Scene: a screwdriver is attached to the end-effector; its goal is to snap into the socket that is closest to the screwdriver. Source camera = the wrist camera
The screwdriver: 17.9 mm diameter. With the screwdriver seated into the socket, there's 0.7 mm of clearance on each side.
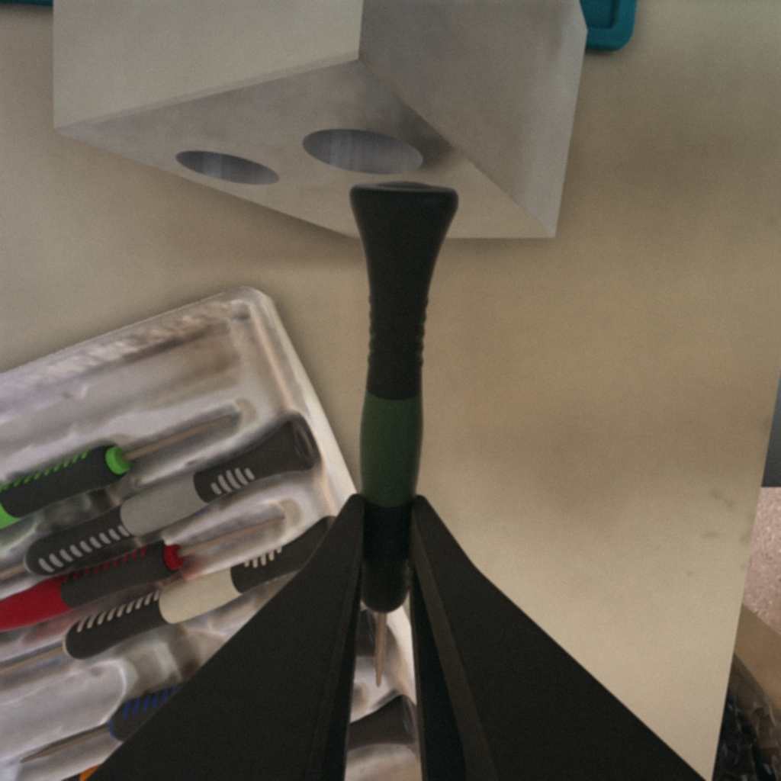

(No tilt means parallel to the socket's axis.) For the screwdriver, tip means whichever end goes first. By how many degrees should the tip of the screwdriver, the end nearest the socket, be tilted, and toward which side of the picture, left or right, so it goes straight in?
4.4° to the right

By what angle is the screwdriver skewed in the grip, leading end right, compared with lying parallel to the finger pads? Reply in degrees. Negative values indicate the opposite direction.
0.3

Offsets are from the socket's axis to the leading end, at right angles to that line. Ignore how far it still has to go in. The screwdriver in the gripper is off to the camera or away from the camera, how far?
To the camera, 1.1 mm.

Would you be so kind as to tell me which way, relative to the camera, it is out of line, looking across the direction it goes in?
Toward the camera

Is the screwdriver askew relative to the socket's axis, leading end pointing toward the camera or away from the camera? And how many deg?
toward, 18.9°

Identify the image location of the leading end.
(404, 180)

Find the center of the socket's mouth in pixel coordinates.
(363, 154)

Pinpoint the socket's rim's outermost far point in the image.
(363, 173)

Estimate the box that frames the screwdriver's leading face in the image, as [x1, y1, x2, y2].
[350, 177, 458, 185]

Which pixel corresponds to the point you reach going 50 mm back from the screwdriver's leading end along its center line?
(391, 440)

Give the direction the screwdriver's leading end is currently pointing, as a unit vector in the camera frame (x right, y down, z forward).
[0.04, -0.88, -0.46]

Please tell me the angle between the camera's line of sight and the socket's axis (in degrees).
72.0°

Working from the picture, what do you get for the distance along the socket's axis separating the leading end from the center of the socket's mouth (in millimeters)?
3.5 mm

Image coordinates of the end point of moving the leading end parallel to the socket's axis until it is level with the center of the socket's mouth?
(407, 157)
